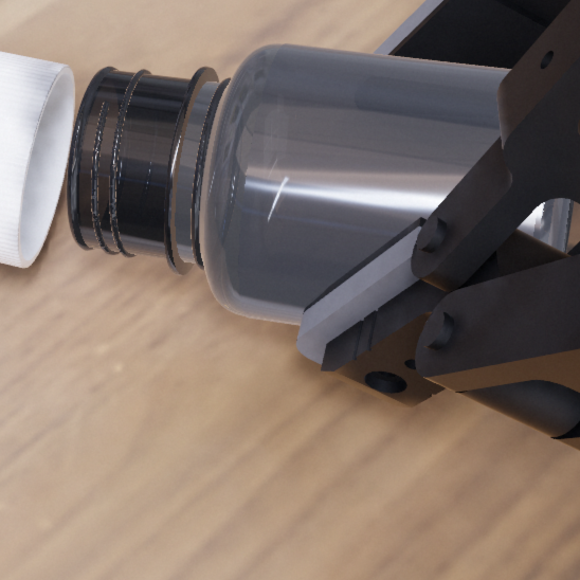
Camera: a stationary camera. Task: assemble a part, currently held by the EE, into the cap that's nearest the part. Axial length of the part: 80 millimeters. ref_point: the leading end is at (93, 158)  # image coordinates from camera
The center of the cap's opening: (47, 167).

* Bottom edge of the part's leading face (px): (81, 249)
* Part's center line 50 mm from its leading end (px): (379, 195)
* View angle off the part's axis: 74°
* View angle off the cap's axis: 79°
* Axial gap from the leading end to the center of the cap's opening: 8 mm
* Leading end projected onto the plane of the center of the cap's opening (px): (51, 149)
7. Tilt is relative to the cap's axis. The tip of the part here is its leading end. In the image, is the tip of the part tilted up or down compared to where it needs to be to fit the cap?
down
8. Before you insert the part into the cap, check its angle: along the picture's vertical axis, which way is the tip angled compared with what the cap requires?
Down
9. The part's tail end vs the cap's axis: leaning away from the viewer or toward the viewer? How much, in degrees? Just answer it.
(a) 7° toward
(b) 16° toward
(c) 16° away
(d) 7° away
a
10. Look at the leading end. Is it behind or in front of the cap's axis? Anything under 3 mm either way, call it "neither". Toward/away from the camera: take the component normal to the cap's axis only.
neither
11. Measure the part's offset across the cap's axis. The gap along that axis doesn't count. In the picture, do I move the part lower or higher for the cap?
Move it lower in the picture.
